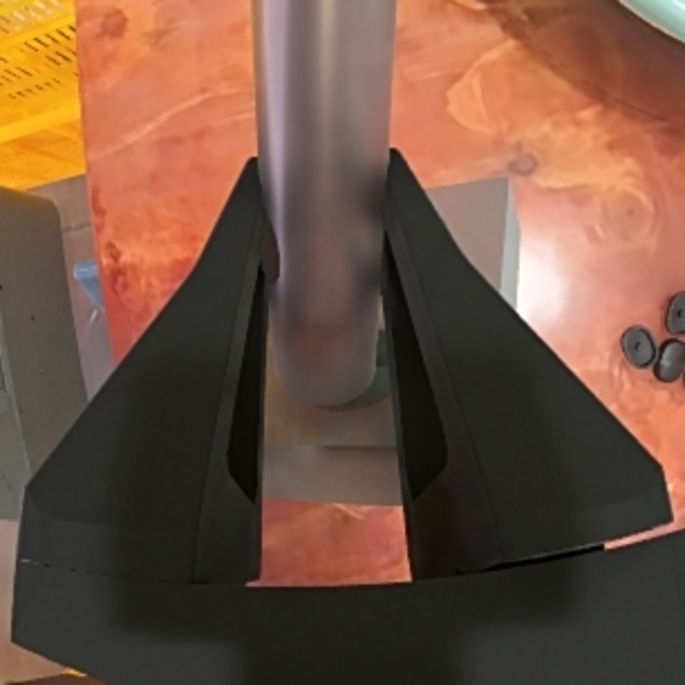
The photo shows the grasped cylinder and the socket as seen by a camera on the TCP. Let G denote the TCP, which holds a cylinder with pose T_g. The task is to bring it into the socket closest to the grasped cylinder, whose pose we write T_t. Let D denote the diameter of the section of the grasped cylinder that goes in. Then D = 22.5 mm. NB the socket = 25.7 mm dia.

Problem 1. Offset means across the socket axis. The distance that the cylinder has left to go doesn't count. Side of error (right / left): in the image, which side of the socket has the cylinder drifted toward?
Left
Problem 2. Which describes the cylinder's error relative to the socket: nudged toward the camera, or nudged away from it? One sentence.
It's nudged toward the camera.
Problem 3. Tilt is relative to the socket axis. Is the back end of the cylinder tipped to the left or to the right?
right
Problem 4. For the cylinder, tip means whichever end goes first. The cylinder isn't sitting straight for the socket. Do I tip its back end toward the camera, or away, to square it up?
Away
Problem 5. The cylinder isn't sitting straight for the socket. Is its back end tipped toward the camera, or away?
Toward
